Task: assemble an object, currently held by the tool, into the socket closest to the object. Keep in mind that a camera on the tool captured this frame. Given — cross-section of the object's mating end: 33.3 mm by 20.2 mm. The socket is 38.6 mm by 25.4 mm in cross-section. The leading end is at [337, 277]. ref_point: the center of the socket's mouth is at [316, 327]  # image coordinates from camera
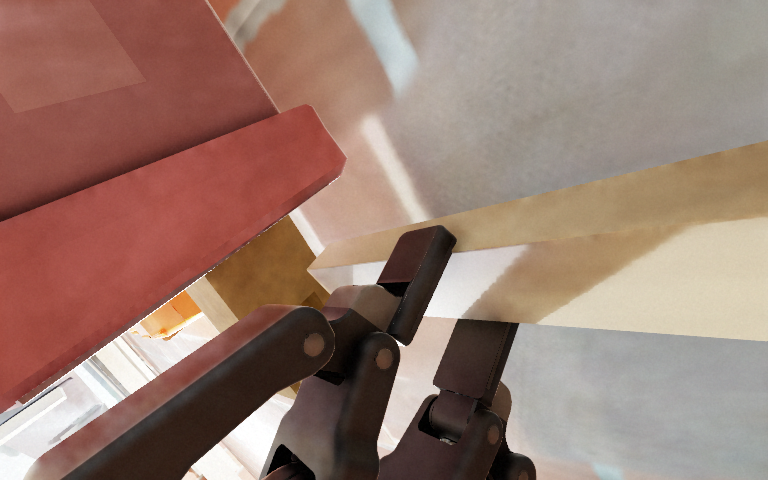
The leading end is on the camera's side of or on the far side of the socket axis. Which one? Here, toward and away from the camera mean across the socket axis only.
camera's side

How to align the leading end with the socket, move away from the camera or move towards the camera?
away

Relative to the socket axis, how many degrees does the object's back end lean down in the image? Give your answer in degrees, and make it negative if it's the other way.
2

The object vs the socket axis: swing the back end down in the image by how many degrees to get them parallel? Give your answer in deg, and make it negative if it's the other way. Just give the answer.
-2

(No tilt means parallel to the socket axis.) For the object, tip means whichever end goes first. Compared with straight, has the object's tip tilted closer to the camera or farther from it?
Farther from the camera.

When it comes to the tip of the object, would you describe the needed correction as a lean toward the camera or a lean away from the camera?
Toward

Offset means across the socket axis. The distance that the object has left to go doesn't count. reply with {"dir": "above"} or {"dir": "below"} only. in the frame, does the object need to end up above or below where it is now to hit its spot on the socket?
{"dir": "below"}

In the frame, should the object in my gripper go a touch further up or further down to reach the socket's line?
down

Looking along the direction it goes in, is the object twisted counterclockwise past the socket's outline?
Yes.

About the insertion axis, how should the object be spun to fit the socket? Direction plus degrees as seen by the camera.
CW 9°
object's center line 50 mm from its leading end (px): [390, 273]
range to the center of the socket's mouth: 24.6 cm
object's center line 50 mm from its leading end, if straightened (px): [400, 270]
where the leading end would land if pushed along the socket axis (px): [302, 280]
